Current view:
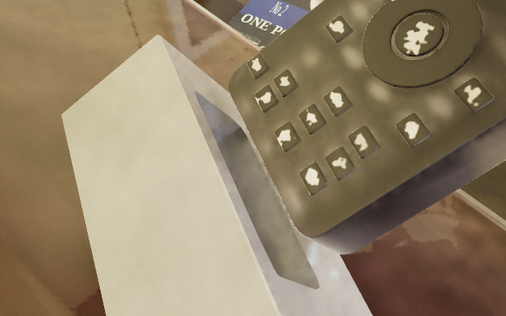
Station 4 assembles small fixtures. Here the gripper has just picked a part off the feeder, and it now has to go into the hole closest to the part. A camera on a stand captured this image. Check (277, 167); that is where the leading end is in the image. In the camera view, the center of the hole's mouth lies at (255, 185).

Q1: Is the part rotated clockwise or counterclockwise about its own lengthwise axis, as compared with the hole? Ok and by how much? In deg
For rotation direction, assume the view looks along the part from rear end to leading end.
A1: Clockwise, 1°
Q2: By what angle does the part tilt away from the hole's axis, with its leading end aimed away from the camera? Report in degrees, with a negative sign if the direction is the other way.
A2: 1
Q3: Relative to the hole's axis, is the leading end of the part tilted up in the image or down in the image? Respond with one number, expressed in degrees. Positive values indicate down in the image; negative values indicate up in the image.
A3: 0
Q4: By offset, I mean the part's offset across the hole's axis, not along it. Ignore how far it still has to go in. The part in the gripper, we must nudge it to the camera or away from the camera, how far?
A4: To the camera, 3 mm.
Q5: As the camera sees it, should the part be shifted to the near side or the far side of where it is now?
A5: the near side
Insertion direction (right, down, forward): [-0.78, 0.57, 0.26]
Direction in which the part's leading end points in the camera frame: [-0.77, 0.57, 0.28]
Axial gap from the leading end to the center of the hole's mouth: 7 mm
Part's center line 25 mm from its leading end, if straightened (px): (354, 114)
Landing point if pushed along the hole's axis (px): (256, 182)
